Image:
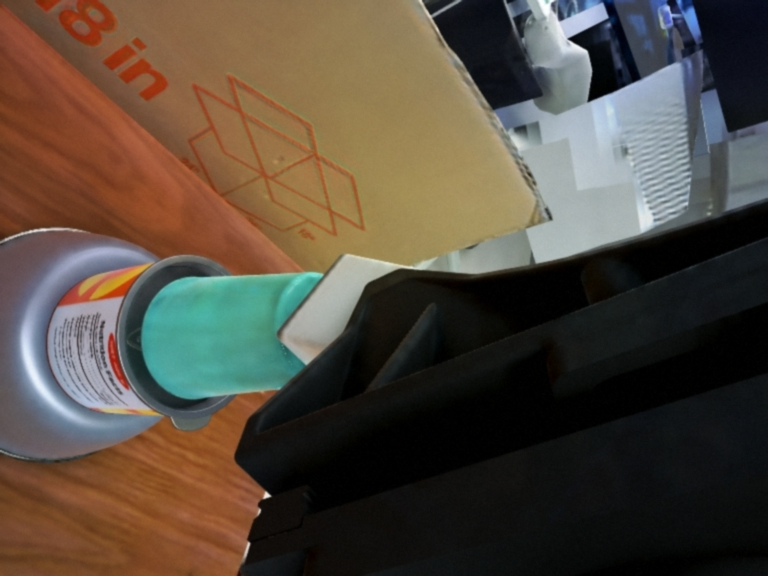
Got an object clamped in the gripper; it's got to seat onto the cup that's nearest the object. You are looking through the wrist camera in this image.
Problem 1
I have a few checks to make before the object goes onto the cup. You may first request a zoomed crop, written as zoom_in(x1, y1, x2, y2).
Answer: zoom_in(210, 220, 410, 420)
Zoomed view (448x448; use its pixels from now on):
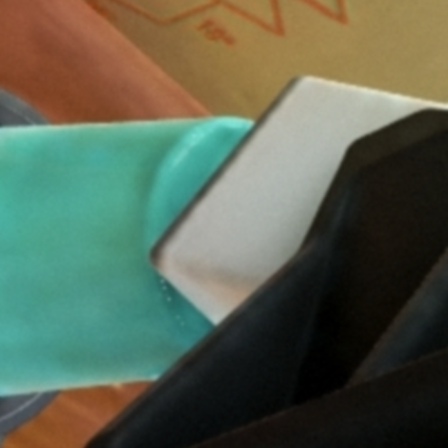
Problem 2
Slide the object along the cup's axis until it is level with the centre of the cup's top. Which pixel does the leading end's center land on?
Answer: (246, 243)
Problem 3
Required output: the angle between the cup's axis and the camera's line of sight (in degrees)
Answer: 48°
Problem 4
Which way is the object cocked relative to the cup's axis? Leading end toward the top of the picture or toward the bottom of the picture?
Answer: Up
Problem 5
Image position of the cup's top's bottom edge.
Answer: (255, 369)
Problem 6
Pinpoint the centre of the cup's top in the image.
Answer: (246, 242)
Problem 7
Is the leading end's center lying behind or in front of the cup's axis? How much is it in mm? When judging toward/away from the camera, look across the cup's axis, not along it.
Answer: 0.0 mm
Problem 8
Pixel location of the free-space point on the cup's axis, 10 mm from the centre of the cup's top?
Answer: (297, 238)
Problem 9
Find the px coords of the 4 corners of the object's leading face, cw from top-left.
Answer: (296, 68), (434, 224), (299, 405), (140, 256)
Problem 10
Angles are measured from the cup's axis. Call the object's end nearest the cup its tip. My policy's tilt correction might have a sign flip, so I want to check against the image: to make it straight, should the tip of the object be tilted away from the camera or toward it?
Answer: The tip should be tilted toward the camera.
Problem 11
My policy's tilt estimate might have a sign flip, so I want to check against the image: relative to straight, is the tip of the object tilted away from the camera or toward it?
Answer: The tip is tilted away from the camera.
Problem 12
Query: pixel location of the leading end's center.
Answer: (298, 239)
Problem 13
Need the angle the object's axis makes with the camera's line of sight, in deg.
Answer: 32°
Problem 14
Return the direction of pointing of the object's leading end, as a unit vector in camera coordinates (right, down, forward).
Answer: [-0.57, -0.08, 0.82]
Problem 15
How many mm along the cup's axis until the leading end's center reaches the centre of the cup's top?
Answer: 10.0 mm
